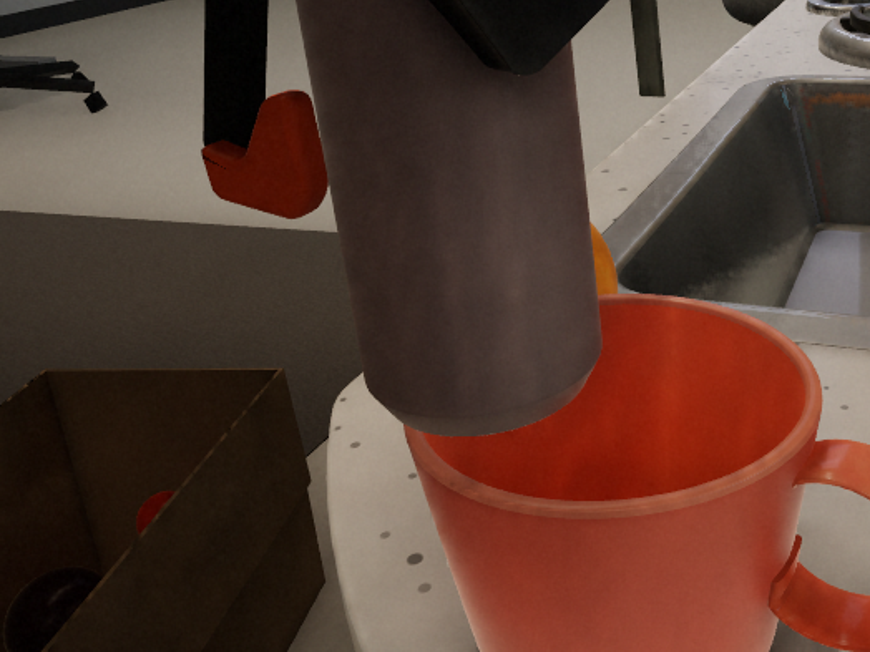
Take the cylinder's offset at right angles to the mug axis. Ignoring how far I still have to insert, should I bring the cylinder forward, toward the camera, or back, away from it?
I should bring it back.

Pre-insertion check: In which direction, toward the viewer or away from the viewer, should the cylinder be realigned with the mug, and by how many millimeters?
Away from the viewer, 18.7 mm

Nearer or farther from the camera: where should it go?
farther

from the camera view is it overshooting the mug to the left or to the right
to the left

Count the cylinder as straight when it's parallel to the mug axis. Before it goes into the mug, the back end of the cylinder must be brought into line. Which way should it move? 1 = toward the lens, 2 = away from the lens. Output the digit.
1

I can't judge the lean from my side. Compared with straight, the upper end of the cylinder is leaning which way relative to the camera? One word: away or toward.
away
